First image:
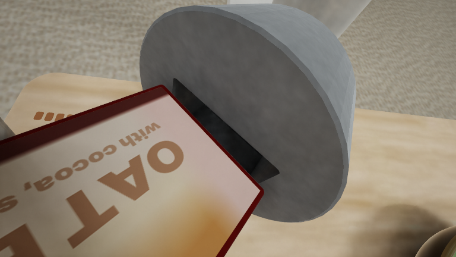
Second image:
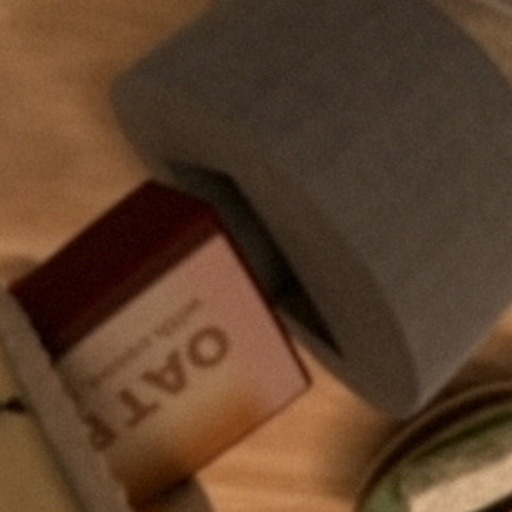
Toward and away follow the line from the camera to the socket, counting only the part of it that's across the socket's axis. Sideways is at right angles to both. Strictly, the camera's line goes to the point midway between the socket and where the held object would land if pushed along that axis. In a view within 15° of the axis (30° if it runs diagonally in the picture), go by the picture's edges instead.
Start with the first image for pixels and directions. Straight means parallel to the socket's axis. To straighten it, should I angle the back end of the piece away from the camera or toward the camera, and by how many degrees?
Toward the camera, 2 degrees
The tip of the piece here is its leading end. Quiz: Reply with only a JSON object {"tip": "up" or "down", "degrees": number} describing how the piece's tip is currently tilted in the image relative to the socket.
{"tip": "down", "degrees": 4}
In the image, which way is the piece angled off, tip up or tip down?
Tip down
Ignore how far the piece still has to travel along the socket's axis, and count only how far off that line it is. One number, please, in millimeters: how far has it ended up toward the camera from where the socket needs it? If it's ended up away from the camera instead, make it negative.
+2 mm
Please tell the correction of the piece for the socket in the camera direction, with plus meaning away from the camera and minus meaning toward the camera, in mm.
+2 mm
